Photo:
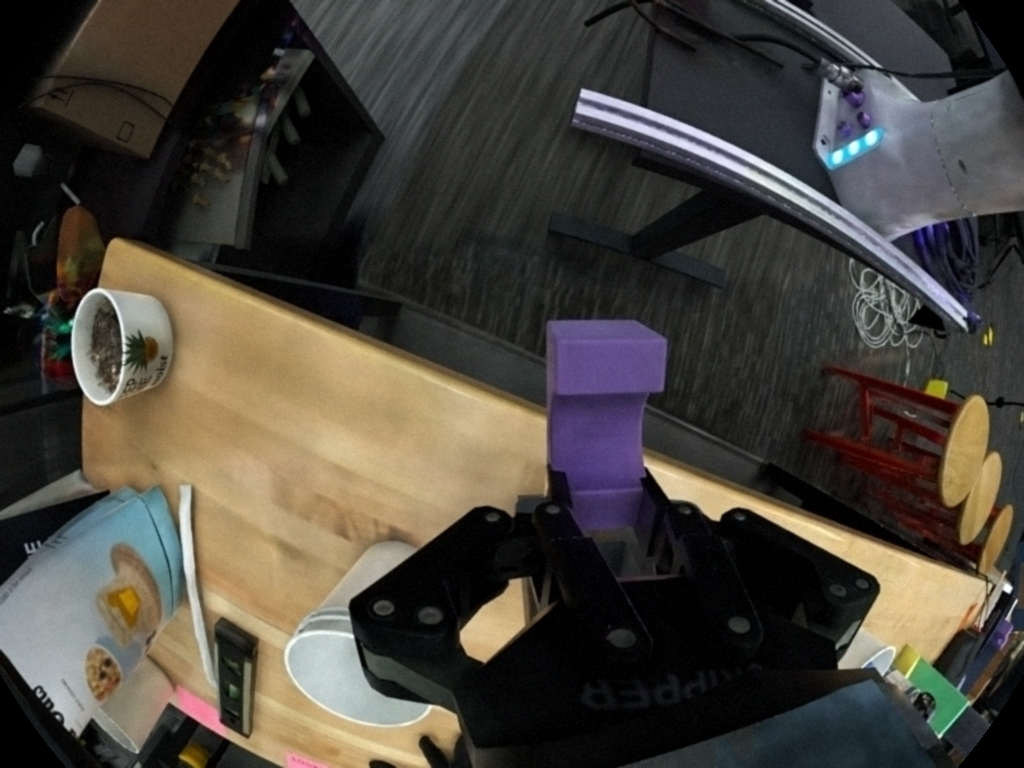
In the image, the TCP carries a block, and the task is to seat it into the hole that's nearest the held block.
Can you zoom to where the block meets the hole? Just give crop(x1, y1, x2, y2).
crop(370, 250, 790, 670)
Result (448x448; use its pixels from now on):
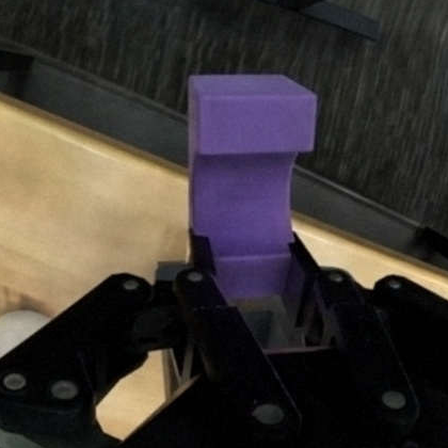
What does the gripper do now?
Swing the block's back end 10 degrees away from the viewer, pivoting on its leading end. Shift the block 3.0 mm to the right and 4.3 mm toward the viewer. Then guide it straight in.
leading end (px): (237, 269)
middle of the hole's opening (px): (239, 337)
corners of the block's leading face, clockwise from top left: (187, 246), (271, 242), (294, 295), (195, 302)
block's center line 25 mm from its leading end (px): (241, 215)
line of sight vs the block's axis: 55 degrees
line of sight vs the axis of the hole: 56 degrees
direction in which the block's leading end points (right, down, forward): [0.03, 0.95, 0.31]
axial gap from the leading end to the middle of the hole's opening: 30.1 mm
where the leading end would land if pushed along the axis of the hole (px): (233, 331)
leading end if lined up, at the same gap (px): (244, 274)
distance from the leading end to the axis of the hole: 5.3 mm
